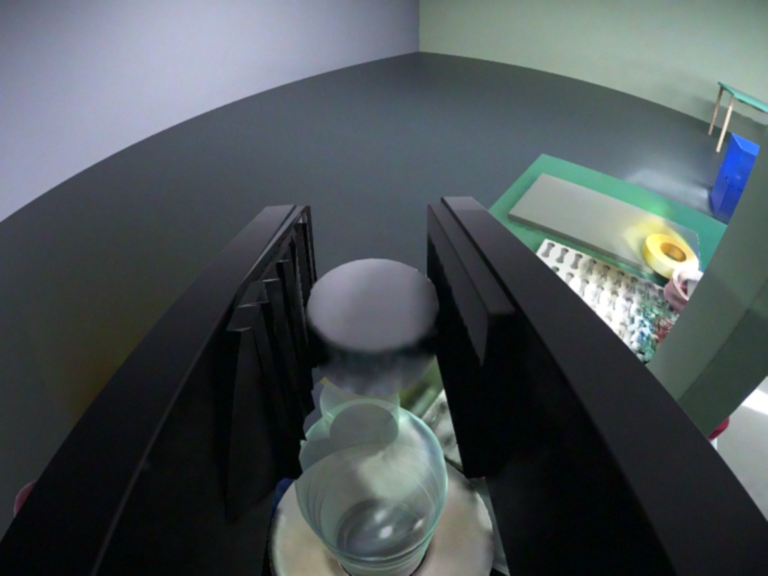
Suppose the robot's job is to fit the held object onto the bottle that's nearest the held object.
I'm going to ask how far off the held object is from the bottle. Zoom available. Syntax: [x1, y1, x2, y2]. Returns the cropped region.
[260, 230, 590, 560]
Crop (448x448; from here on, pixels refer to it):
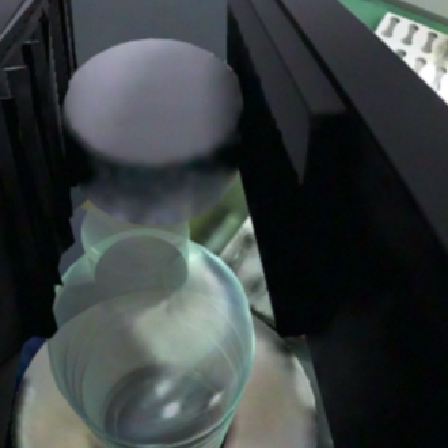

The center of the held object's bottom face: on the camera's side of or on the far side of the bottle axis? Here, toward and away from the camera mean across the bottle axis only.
camera's side

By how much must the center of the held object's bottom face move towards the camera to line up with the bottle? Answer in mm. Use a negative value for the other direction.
-7.1

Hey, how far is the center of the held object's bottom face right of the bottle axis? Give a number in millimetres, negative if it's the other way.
4.8

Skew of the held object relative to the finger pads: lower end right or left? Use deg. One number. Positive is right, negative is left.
-1

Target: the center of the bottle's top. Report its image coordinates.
(134,228)

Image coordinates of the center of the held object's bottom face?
(155,159)

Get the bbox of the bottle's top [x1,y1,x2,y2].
[81, 186, 189, 276]

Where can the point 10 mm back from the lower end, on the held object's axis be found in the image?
(153,113)

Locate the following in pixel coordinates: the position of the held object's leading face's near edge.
(164,229)

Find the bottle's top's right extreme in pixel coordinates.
(189,223)

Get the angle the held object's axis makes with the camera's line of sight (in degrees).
39

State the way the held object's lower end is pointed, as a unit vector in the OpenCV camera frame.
[0.01, 0.73, 0.68]

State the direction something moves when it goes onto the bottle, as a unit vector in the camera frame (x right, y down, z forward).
[0.02, 0.75, 0.67]

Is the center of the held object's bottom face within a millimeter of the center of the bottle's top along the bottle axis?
no

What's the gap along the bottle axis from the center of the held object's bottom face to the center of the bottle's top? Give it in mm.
30.1 mm

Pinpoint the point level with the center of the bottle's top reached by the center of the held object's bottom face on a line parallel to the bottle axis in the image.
(162,256)
